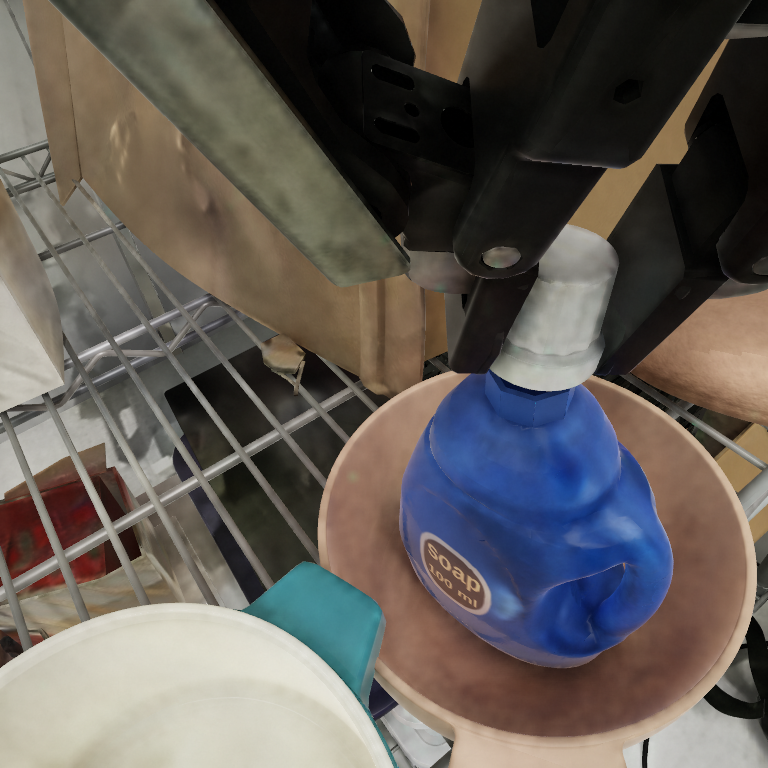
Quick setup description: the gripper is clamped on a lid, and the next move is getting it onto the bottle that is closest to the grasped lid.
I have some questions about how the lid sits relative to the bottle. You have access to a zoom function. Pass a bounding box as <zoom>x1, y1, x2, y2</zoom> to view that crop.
<zoom>380, 150, 680, 450</zoom>
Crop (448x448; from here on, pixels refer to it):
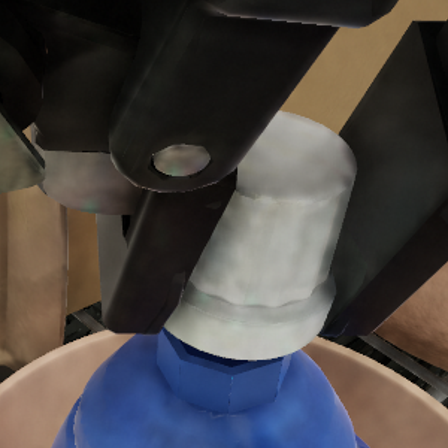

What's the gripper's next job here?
Swing the lid's top 5° left and 3° closer to the camera, pivoting on its leading end. Shift the lid 3.8 mm farther from the camera. Then guide it straight on.
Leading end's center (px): (234, 297)
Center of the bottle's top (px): (227, 324)
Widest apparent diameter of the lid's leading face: 184 px
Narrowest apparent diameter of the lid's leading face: 118 px
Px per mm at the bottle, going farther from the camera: 4.9
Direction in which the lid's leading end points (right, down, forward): [-0.02, 0.71, 0.71]
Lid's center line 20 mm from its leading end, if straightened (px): (251, 175)
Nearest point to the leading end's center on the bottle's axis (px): (233, 277)
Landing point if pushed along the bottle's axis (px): (228, 343)
